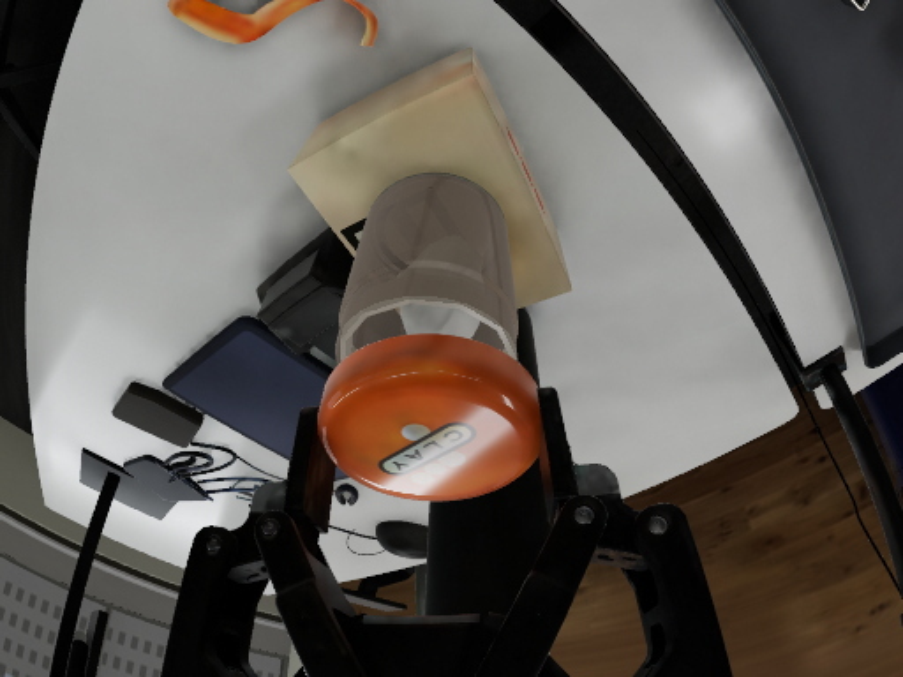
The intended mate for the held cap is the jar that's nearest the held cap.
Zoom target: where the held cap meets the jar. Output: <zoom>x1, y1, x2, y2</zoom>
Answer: <zoom>170, 190, 560, 580</zoom>
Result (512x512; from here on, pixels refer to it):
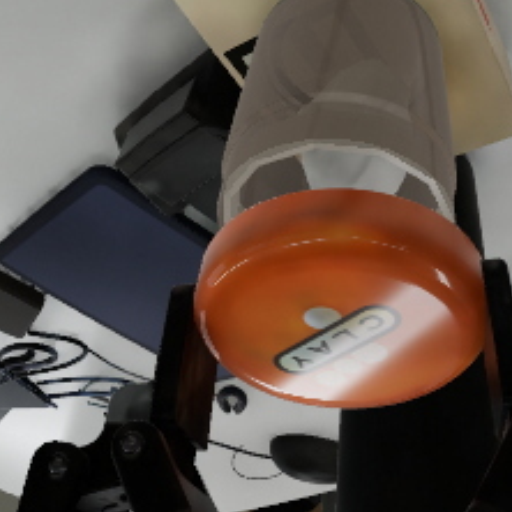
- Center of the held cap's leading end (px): x=343, y=294
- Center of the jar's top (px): x=336, y=229
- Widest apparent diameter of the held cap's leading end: 285 px
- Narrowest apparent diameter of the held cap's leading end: 182 px
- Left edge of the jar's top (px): x=222, y=221
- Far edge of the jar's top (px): x=333, y=294
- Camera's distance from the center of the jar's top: 17.2 cm
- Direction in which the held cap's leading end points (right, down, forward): [0.00, -0.67, 0.74]
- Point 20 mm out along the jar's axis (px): x=332, y=289
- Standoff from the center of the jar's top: 23.4 mm
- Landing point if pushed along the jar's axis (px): x=347, y=223
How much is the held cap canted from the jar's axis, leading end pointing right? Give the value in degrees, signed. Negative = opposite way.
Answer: -1
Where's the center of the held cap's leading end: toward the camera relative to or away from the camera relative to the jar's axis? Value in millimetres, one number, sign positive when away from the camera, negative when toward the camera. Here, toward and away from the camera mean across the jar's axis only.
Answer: -2.9
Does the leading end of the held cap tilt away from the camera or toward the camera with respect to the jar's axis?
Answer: Away
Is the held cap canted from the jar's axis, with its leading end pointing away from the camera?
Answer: Yes
